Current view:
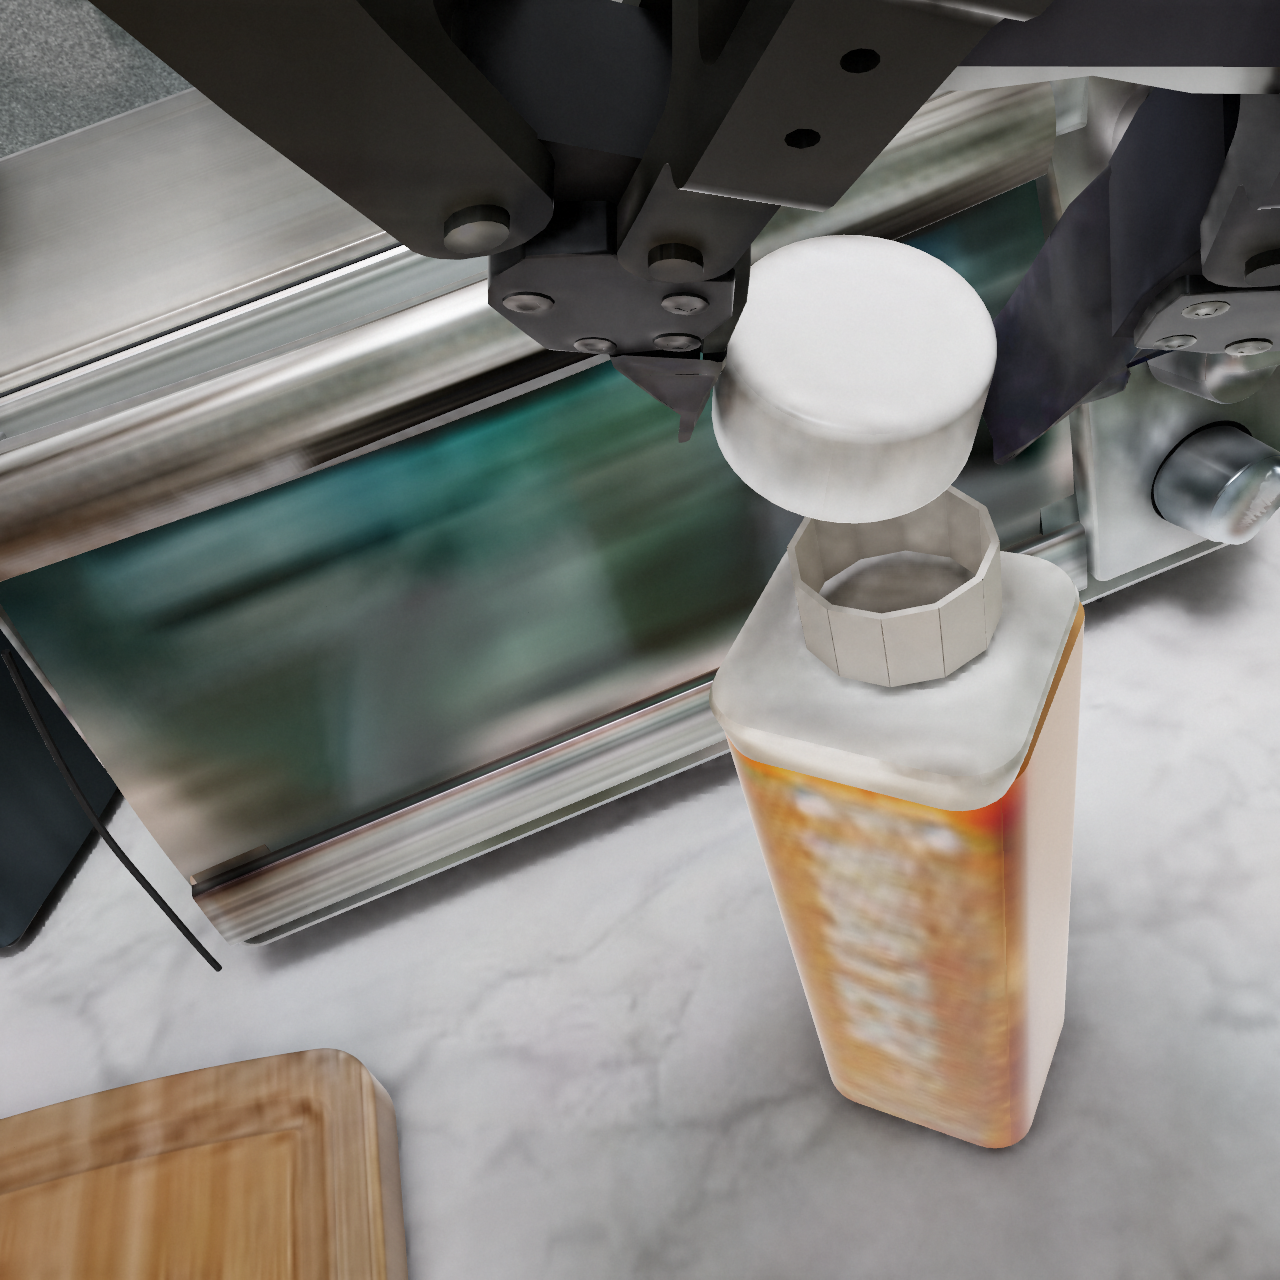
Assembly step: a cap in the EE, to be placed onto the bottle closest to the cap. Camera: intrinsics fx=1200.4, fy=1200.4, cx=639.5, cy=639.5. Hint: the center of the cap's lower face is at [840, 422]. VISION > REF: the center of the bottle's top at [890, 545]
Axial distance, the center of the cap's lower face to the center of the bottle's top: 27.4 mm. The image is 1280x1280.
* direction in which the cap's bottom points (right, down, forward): [0.00, 0.51, 0.86]
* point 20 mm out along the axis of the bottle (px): [879, 455]
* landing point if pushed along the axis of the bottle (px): [859, 547]
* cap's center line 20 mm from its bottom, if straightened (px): [824, 314]
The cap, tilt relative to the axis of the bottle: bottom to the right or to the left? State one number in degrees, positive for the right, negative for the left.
-14
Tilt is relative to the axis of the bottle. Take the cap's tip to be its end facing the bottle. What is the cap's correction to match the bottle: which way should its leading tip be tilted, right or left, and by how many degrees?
Right, 14 degrees
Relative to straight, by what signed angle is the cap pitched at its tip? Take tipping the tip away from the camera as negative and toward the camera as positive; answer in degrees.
-14°
